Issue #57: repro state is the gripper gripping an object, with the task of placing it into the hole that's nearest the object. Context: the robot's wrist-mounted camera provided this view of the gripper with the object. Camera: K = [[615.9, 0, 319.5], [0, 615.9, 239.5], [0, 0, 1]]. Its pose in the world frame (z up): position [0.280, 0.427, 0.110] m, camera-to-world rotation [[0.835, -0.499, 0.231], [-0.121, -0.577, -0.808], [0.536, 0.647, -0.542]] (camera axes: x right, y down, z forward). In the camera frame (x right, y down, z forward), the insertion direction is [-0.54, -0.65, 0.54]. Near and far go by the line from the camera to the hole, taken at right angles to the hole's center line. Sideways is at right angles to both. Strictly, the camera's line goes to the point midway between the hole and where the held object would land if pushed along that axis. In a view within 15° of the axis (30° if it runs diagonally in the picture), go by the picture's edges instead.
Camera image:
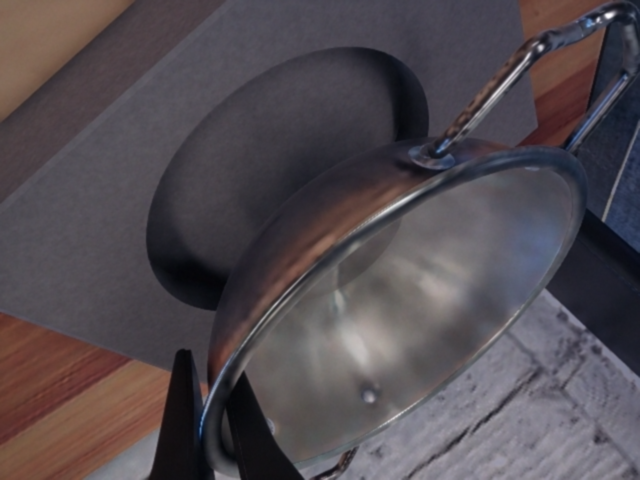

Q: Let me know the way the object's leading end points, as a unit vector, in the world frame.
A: [0.01, 0.01, -1.00]

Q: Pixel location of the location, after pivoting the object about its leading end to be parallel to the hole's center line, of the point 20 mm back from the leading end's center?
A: (388, 301)

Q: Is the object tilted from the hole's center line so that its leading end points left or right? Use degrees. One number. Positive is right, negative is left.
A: +0.8

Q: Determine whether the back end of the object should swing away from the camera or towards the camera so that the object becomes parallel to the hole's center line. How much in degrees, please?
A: 0.4 degrees towards

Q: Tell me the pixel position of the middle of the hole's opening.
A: (301, 196)

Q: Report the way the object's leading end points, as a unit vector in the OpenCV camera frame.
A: [-0.53, -0.66, 0.54]

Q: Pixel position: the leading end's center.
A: (338, 242)

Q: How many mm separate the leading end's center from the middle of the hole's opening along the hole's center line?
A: 14.7 mm

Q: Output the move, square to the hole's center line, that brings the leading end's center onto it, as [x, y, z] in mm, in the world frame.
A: [-0.7, 3.9, 0.0]

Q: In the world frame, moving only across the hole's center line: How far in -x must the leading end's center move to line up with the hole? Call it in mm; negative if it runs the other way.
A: +0.7

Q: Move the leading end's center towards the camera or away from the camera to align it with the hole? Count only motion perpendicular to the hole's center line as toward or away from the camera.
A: towards

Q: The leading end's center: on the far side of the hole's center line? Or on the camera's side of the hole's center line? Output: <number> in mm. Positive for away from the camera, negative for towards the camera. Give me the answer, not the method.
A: +3.9

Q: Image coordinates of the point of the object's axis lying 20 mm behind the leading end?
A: (387, 302)

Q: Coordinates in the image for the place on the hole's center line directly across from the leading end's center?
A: (333, 234)

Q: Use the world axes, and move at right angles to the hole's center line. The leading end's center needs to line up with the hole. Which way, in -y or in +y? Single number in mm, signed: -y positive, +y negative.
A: -3.9

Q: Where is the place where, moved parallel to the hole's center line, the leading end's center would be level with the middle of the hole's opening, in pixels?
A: (305, 204)
